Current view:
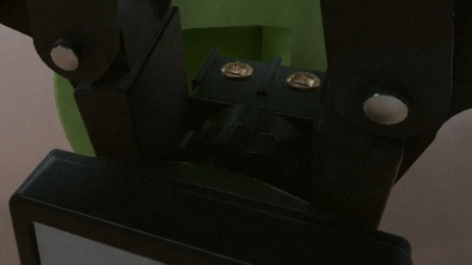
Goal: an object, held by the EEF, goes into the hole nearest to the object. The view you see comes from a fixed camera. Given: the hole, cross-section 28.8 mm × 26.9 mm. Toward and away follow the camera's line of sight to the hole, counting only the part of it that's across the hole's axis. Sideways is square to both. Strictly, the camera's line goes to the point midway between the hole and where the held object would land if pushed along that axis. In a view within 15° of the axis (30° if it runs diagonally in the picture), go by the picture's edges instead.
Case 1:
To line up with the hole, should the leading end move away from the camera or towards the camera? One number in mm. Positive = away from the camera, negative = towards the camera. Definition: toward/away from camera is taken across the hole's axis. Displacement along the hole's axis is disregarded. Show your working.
Leading end at (274, 104), hole at (223, 83)
Gap along the axis ≈ 9.5 mm
Pushed straight in, it lands at (263, 86)
Its miss has a component of 19.6 px away from the camera
Scale that way ≈ 4.09 px/mm
Offset = 19.6 / 4.09 = 4.8 mm
Final answer: -4.8
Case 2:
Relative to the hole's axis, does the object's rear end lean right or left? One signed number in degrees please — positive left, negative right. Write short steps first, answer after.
Leading end at (274, 104)
30 mm back along its center line: (236, 196)
If it were straight, that would be at (323, 182)
The difference has a component of 83.8 px left
At about 6.13 px/mm, that's 83.8 / 6.13 = 13.7 mm
Its rear end leans asin(13.7 / 30) = 27° that way, so its leading end points right
Final answer: 27
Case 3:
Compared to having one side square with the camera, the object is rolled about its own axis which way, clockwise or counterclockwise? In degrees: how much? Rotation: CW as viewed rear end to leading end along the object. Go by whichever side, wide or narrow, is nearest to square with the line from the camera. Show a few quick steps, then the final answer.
Across its leading end, its midline runs from (212, 92) to (343, 116)
Square to the camera, that would run from (214, 79) to (339, 130)
So it's rolled about 15° counterclockwise
Final answer: counterclockwise, 15°
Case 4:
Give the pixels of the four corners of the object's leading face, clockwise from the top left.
(212, 46), (350, 66), (338, 162), (212, 135)
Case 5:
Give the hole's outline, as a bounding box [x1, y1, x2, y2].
[158, 23, 292, 139]
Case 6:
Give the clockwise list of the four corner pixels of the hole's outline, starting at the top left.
(158, 29), (292, 23), (286, 135), (160, 139)
